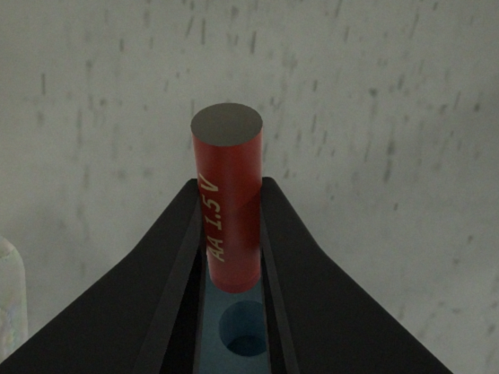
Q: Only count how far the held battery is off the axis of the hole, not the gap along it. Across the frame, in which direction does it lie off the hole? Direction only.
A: left
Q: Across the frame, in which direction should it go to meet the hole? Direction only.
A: right
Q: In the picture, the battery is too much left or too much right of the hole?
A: Too much left
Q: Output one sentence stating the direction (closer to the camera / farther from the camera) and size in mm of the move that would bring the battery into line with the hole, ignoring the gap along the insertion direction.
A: Move it 4 mm closer to the camera.
